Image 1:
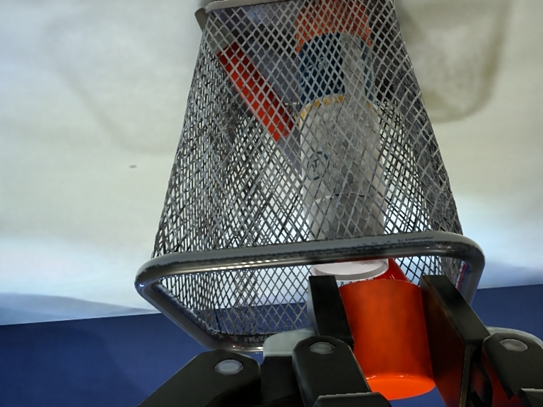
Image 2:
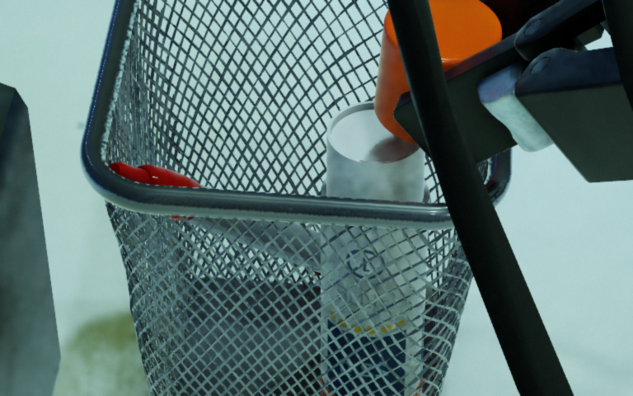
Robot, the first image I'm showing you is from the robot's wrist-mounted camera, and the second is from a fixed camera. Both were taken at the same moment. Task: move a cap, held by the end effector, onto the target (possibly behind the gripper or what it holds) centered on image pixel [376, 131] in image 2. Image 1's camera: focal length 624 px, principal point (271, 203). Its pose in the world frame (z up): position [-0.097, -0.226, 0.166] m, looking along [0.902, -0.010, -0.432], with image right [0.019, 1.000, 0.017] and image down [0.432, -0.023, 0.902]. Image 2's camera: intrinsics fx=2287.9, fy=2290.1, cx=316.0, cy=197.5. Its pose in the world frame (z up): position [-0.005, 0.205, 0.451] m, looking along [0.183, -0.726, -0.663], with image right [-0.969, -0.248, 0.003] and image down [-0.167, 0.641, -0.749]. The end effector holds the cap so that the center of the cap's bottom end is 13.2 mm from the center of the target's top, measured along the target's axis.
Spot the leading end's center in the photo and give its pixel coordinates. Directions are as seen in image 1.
(373, 297)

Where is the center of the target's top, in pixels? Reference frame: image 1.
(349, 269)

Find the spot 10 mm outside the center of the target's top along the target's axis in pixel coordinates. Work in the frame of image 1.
(351, 301)

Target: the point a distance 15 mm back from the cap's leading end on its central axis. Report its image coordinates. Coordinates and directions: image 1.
(379, 351)

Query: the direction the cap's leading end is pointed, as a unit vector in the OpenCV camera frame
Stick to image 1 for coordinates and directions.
[-0.02, -0.87, 0.49]

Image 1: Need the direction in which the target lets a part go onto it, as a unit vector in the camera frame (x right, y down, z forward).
[-0.02, -0.90, 0.43]

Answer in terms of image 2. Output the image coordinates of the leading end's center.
(432, 109)

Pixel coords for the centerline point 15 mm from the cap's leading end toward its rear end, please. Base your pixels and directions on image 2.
(438, 59)

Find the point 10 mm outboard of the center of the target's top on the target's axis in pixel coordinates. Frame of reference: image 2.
(377, 98)

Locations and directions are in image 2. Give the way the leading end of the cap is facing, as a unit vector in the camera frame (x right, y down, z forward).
[-0.07, 0.73, 0.68]

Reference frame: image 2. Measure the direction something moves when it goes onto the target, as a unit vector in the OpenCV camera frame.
[0.00, 0.75, 0.66]

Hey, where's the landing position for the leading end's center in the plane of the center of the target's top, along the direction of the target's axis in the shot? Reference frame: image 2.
(430, 152)

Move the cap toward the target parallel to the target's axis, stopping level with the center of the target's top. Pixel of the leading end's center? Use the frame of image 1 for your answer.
(369, 252)

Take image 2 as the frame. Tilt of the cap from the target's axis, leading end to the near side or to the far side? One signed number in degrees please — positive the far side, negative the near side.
1

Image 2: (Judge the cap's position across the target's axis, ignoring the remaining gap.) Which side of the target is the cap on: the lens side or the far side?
the lens side

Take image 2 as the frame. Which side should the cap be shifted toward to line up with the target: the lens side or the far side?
the far side

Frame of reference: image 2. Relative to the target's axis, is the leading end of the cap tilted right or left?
left

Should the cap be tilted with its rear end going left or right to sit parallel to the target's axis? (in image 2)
left

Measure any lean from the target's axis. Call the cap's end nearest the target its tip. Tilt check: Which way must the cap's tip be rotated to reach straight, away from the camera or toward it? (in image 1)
The tip must be rotated 4° toward the camera.

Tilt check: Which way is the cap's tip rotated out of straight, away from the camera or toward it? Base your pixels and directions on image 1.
The tip is rotated 4° away from the camera.
